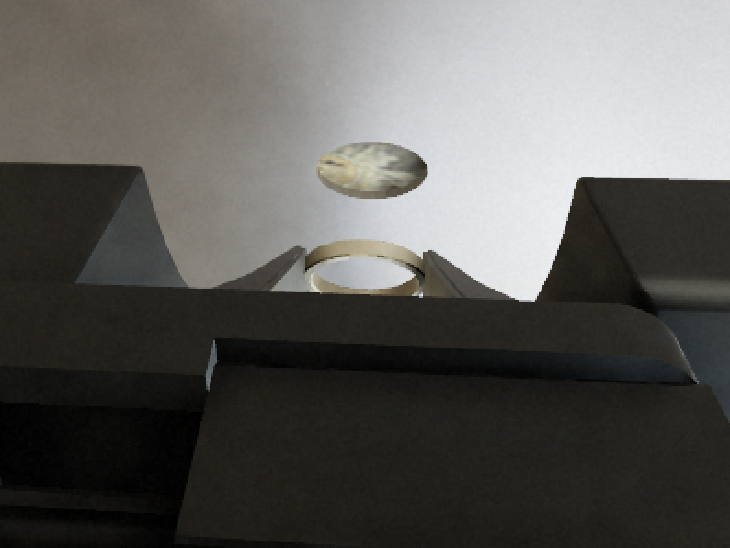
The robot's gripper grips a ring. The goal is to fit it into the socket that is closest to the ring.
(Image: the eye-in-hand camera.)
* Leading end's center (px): (364, 267)
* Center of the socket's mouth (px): (371, 172)
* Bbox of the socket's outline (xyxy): [316, 142, 427, 198]
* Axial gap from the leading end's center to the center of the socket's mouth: 21.5 mm
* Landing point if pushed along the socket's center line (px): (363, 178)
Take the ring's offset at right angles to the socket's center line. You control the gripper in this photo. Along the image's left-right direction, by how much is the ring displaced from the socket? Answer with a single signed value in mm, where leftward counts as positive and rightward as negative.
+2.4 mm
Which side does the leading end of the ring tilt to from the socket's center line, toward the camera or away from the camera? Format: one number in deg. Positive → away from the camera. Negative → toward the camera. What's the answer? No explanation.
1
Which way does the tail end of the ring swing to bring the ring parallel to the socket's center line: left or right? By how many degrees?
Right, 1 degree
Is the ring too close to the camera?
No.
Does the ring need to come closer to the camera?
Yes.
